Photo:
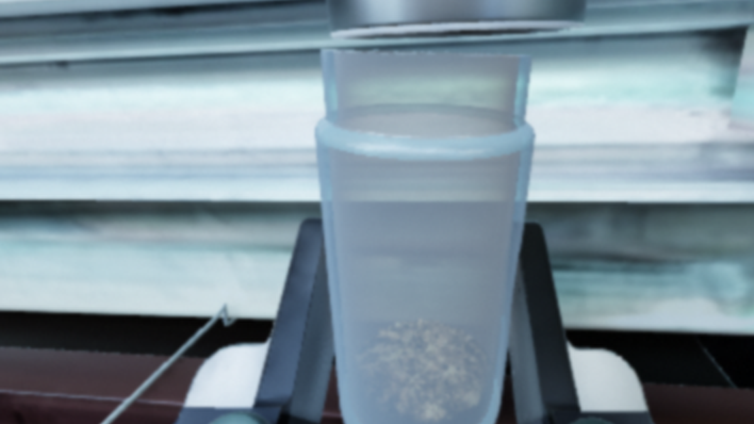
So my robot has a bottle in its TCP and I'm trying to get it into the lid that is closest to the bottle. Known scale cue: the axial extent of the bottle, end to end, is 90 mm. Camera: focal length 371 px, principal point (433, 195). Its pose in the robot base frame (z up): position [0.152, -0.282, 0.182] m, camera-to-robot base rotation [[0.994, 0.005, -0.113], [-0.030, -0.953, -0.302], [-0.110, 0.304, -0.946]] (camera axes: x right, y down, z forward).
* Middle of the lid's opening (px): (454, 33)
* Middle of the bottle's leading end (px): (427, 52)
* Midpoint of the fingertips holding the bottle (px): (424, 232)
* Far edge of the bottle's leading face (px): (430, 51)
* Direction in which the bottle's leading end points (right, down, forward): [0.02, -0.93, -0.36]
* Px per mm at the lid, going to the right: 5.5
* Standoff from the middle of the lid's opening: 2.9 mm
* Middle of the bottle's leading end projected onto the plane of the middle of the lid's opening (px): (426, 35)
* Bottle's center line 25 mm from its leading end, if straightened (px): (432, 178)

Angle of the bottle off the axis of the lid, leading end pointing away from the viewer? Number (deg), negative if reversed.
0

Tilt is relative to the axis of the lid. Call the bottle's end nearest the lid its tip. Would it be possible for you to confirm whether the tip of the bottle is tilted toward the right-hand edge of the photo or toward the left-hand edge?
It is tilted toward the right-hand edge.

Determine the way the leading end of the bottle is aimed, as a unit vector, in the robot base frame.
[0.06, 1.00, 0.06]

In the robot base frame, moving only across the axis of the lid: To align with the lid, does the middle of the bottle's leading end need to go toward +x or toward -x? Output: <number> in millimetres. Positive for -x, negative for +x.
-5.1

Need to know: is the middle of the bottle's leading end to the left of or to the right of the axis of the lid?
Left

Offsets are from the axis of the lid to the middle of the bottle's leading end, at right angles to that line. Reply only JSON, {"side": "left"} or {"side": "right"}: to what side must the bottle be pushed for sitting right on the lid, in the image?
{"side": "right"}

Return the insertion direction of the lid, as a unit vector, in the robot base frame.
[0.00, 1.00, 0.07]

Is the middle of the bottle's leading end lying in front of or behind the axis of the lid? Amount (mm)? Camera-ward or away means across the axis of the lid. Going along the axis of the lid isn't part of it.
Unclear from this view: somewhere between 9.0 mm in front and 20.0 mm behind. A closer look or another angle would help.
